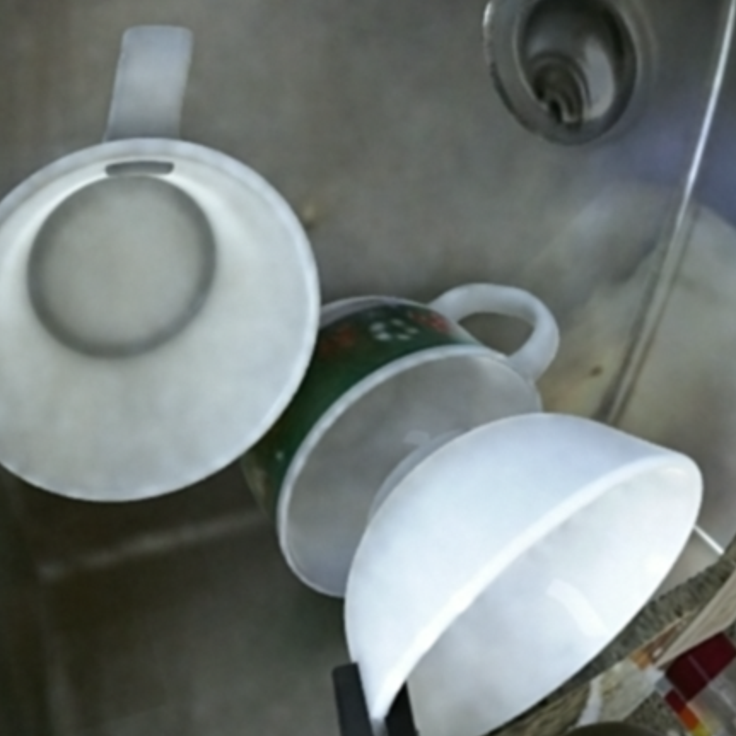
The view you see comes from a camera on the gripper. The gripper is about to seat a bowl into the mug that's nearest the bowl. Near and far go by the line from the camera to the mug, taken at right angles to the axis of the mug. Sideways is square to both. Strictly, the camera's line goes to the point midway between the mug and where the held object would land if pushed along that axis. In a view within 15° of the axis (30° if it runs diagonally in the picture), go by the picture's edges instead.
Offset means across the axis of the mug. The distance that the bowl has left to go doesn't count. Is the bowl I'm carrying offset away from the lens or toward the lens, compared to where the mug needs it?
It's offset toward the lens.
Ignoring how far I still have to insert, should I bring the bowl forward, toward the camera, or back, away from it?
I should bring it back.
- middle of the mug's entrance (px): [427, 491]
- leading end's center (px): [442, 501]
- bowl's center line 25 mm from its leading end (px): [483, 546]
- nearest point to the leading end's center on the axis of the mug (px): [445, 511]
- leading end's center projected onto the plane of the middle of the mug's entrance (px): [424, 481]
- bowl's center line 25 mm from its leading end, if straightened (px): [482, 547]
